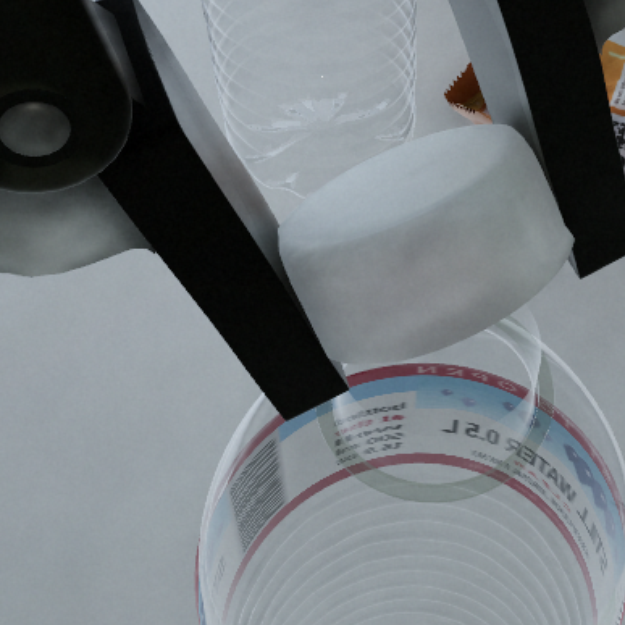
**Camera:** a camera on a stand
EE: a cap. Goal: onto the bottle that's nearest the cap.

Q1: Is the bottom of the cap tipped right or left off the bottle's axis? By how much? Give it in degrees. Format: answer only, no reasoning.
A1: Right, 27°

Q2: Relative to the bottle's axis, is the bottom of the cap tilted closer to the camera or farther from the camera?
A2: Closer

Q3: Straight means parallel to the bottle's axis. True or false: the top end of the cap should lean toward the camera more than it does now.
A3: True
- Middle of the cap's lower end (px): [446, 282]
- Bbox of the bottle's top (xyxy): [335, 262, 542, 436]
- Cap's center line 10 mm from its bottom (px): [405, 198]
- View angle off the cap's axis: 67°
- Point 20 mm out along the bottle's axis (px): [448, 236]
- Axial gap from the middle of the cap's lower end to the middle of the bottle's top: 12 mm
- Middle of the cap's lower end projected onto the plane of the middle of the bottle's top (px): [442, 344]
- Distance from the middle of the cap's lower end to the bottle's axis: 0 mm
